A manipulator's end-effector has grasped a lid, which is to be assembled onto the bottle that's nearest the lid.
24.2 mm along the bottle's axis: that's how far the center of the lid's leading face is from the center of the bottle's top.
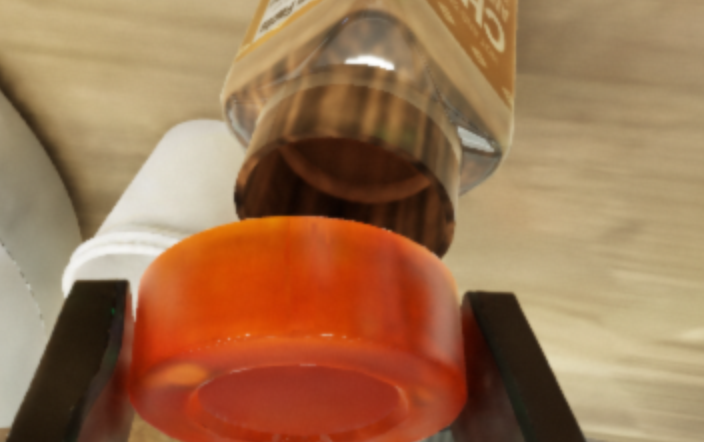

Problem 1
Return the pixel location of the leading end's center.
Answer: (299, 307)
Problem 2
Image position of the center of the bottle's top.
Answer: (342, 217)
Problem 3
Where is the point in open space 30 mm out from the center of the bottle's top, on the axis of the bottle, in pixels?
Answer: (307, 368)
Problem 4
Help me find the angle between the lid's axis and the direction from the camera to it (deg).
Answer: 61°
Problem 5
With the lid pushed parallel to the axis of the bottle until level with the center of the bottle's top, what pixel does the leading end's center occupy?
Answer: (329, 189)
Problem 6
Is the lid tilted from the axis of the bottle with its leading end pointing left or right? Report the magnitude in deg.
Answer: left, 12°
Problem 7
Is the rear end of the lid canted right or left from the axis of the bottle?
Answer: right
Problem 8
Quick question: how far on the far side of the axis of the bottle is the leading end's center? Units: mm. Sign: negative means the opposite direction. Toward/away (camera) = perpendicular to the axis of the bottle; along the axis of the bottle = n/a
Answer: -5.8
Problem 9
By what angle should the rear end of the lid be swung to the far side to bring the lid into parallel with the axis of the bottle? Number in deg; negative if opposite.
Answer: -7
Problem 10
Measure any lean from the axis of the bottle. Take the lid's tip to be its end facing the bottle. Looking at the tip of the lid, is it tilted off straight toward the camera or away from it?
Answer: Toward
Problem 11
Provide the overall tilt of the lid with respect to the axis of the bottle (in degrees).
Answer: 14°
